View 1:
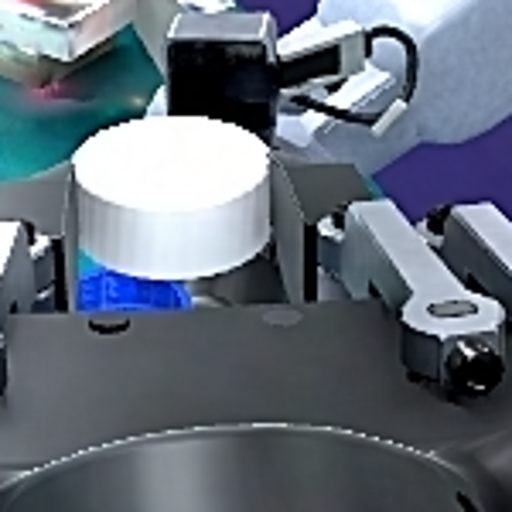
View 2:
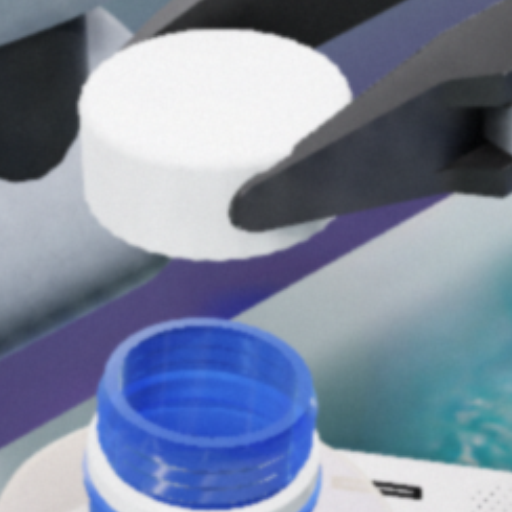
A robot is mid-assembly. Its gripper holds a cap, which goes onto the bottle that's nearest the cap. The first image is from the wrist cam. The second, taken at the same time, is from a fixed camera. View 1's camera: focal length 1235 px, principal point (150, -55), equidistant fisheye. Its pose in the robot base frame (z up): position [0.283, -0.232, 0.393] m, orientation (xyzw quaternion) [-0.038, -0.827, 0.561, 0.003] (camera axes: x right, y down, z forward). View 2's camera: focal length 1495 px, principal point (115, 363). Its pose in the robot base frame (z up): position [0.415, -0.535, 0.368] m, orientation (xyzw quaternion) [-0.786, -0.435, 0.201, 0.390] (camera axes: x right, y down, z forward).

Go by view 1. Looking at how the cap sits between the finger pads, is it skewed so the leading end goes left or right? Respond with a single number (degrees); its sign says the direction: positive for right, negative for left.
0
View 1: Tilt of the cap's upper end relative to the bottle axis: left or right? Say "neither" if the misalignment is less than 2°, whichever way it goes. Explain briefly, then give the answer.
Leading end at (173, 228)
10 mm back along its center line: (172, 181)
If it were straight, that would be at (171, 183)
The difference has a component of 0.3 px right
At about 5.45 px/mm, that's 0.3 / 5.45 = 0.1 mm
Its upper end leans asin(0.1 / 10) = 1° that way, so its leading end points left
So: neither
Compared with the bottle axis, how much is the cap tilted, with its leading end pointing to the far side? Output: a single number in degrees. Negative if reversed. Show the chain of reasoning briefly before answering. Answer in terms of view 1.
Leading end at (173, 228)
10 mm back along its center line: (172, 181)
If it were straight, that would be at (171, 183)
The difference has a component of 2.4 px to the far side
At about 2.93 px/mm, that's 2.4 / 2.93 = 0.8 mm
Its upper end leans asin(0.8 / 10) = 5° that way, so its leading end points to the near side
So: -5
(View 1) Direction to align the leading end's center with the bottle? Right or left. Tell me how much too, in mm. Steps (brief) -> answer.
Leading end at (173, 228), bottle at (118, 309)
Gap along the axis ≈ 24.4 mm
Pushed straight on, it lands at (177, 327)
Its miss has a component of 57.1 px right
Scale that way ≈ 5.0 px/mm
Offset = 57.1 / 5.0 = 11.4 mm
So: Left, 11.4 mm
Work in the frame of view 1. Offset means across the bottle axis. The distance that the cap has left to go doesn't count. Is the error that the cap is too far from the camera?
No
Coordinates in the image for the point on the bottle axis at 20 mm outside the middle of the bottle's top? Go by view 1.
(113, 229)
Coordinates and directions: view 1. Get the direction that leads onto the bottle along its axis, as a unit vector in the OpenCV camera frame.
[0.04, 0.93, 0.37]
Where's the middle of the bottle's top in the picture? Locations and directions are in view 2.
(208, 378)
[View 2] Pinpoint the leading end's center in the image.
(215, 184)
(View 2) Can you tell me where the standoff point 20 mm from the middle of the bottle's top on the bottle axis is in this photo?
(217, 263)
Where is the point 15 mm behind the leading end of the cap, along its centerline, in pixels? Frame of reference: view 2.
(214, 91)
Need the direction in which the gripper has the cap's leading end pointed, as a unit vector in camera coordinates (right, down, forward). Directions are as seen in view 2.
[0.05, 0.76, 0.64]
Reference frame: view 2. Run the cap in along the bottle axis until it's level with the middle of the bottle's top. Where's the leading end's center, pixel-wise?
(204, 323)
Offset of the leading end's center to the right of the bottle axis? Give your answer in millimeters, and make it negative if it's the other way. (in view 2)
-1.2
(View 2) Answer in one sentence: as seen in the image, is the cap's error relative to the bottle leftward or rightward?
Its error is leftward.
